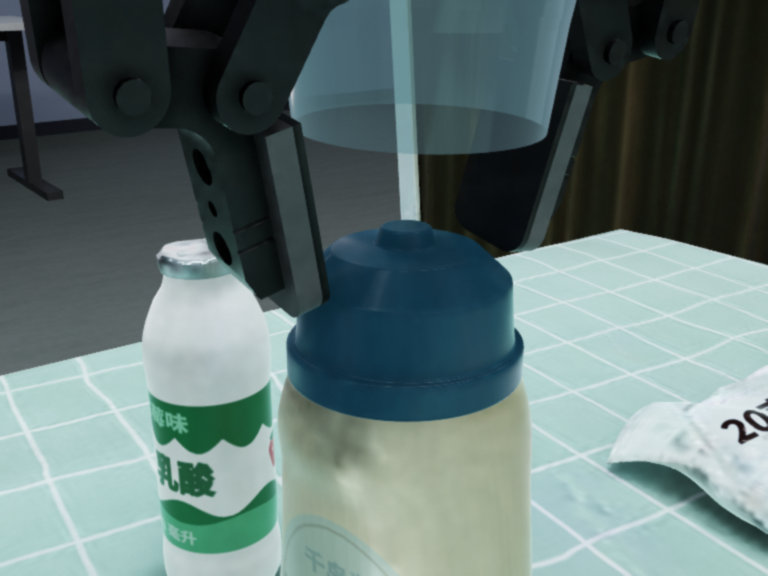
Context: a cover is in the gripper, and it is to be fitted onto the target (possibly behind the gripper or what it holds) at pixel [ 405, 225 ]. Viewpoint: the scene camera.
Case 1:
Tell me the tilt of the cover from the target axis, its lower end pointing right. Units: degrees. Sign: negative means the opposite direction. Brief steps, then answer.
Lower end at [419, 126]
20 mm back along its center line: [423, 15]
If it were straight, that would be at [419, 15]
The difference has a component of 3.5 px right
At about 5.55 px/mm, that's 3.5 / 5.55 = 0.6 mm
Its rear end leans asin(0.6 / 20) = 2° that way, so its lower end points left
=> -2
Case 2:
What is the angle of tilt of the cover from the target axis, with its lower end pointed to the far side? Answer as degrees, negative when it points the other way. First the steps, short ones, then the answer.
If it were straight, the cover would be seen about 81° from end-on
It's seen about 79° from end-on
Its rear end leans 81 - 79 = 2° to the near side, so its lower end points to the far side
=> 2
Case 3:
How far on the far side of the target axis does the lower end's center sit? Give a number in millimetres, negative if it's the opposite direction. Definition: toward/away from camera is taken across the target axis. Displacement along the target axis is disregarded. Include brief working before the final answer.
Lower end at [419, 126], target at [405, 225]
Gap along the axis ≈ 19.6 mm
Pushed straight on, it lands at [418, 226]
Its miss has a component of 0.7 px to the near side
Scale that way ≈ 1.37 px/mm
Offset = 0.7 / 1.37 = 0.5 mm
=> -0.5
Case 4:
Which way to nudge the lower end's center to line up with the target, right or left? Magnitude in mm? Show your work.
Lower end at [419, 126], target at [405, 225]
Gap along the axis ≈ 19.6 mm
Pushed straight on, it lands at [418, 226]
Its miss has a component of 13.5 px right
Scale that way ≈ 5.11 px/mm
Offset = 13.5 / 5.11 = 2.6 mm
=> left, 2.6 mm
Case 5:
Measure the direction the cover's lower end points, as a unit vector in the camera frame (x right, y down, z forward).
[-0.02, 0.93, 0.37]
